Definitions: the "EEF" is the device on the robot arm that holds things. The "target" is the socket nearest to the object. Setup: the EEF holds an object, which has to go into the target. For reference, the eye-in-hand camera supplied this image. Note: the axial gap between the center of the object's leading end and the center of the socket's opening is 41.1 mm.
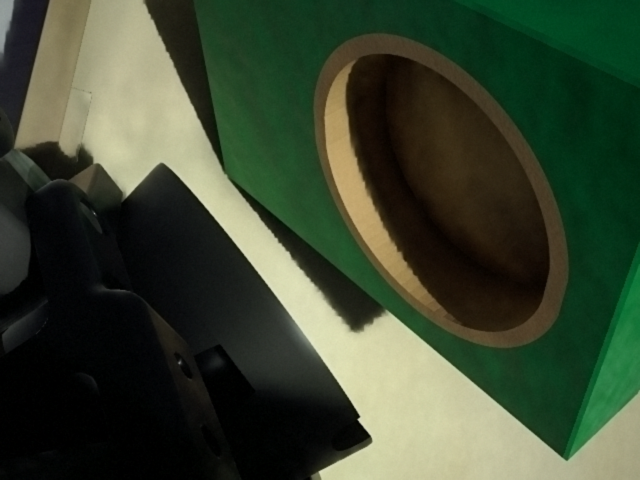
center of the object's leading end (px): (263, 303)
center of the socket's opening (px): (423, 200)
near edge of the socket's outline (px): (509, 144)
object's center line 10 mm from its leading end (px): (219, 337)
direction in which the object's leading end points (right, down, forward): [0.79, -0.59, 0.17]
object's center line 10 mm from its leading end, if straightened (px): (218, 332)
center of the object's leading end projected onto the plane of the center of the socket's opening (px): (424, 199)

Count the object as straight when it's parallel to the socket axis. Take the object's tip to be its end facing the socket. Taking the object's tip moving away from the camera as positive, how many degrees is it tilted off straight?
-15°

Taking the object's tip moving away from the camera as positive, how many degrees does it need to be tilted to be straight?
15°

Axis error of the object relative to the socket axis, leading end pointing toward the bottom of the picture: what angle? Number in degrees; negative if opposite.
-4

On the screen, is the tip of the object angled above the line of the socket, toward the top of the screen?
Yes

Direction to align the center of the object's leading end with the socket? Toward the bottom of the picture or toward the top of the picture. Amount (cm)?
0.01 cm down
